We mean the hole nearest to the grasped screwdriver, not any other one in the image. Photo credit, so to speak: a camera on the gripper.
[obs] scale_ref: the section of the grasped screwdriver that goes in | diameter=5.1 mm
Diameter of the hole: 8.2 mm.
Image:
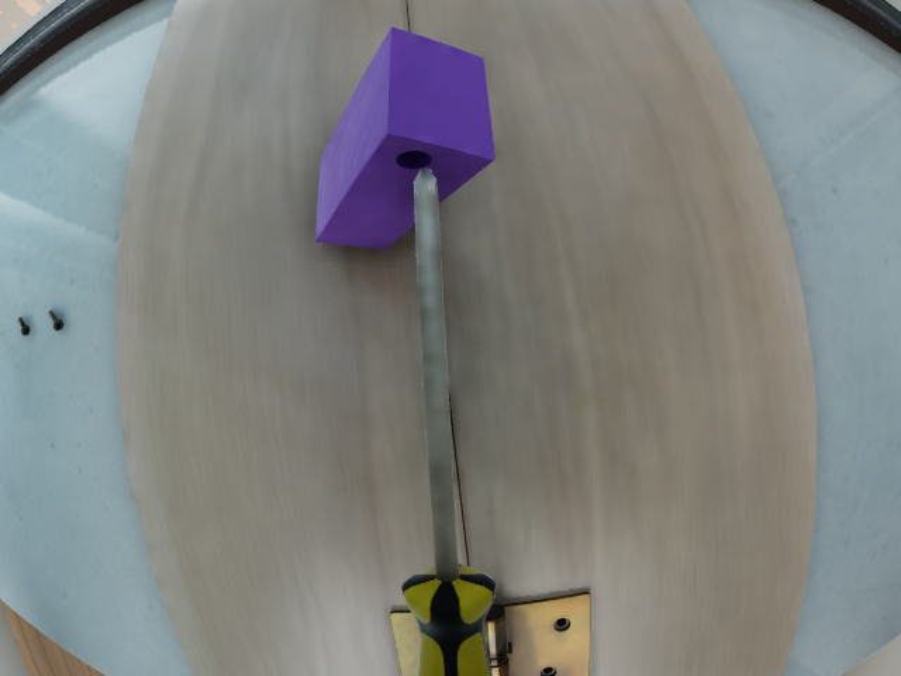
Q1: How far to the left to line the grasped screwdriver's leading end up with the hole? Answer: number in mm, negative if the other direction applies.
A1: 2
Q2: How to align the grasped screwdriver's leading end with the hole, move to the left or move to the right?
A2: Left
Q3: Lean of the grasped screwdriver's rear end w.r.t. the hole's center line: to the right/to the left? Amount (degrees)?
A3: 1° right
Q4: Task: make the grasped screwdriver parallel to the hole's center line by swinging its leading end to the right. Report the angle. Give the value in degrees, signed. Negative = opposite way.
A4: 1
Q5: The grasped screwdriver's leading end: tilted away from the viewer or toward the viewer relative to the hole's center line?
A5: Toward
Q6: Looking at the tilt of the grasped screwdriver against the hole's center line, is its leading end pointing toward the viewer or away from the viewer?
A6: Toward
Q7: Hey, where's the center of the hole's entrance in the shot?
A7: (413, 160)
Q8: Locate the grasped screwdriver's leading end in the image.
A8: (424, 168)
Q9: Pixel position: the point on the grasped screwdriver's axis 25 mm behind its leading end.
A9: (429, 277)
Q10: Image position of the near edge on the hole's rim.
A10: (413, 150)
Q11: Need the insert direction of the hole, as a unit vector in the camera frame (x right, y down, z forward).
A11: [-0.05, -0.99, 0.12]
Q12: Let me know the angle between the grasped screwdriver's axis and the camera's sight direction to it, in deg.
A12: 64
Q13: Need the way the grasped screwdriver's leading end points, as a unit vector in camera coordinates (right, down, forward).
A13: [-0.05, -1.00, 0.05]
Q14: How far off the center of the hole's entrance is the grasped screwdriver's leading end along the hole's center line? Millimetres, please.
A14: 3 mm
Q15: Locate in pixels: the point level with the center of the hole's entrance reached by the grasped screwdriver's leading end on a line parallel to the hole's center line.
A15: (424, 155)
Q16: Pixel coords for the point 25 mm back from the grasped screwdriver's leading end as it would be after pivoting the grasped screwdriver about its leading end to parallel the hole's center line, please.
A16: (428, 275)
